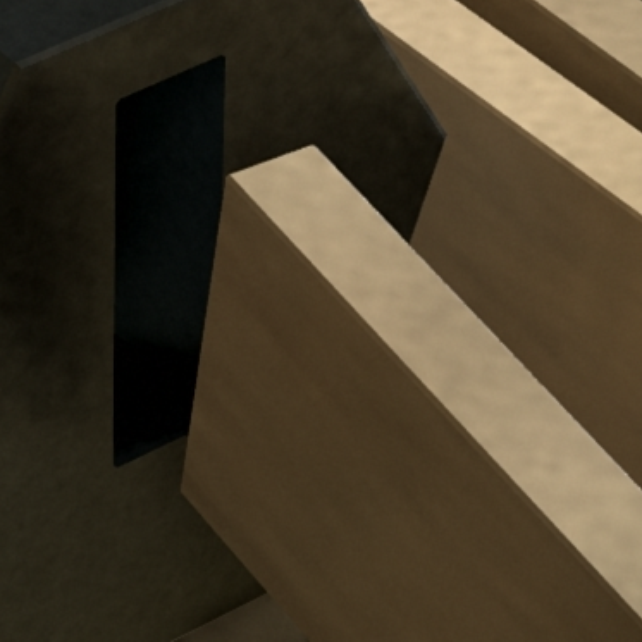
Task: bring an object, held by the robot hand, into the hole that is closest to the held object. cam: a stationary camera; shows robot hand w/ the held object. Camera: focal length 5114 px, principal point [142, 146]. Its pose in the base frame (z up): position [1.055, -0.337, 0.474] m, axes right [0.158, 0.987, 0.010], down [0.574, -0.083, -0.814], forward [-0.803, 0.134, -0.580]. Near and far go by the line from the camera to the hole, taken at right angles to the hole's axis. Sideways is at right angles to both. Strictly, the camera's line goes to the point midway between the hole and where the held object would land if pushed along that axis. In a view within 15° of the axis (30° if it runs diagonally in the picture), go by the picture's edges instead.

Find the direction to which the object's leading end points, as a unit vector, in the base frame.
[-0.91, -0.40, 0.13]
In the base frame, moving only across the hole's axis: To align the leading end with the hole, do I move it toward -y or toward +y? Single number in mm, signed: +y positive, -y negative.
-1.3
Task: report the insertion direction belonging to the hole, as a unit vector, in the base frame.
[-0.88, -0.48, 0.00]
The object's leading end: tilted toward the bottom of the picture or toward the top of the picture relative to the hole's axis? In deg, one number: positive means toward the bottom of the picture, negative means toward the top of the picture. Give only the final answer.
-8
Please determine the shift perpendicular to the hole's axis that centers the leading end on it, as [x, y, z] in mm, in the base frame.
[0.7, -1.3, 1.0]
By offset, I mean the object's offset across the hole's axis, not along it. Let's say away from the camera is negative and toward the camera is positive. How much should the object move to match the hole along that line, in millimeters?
+1.7 mm
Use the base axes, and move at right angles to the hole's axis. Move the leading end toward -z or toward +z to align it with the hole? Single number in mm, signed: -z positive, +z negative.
-1.0
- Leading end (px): [244, 320]
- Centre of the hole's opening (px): [168, 265]
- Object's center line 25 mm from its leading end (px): [351, 439]
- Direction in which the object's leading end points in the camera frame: [-0.54, -0.59, 0.60]
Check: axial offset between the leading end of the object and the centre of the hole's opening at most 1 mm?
No
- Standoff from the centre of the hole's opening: 14.4 mm
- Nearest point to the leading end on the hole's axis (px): [235, 318]
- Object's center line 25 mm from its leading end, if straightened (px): [366, 415]
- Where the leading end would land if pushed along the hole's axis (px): [176, 267]
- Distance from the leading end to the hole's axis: 1.8 mm
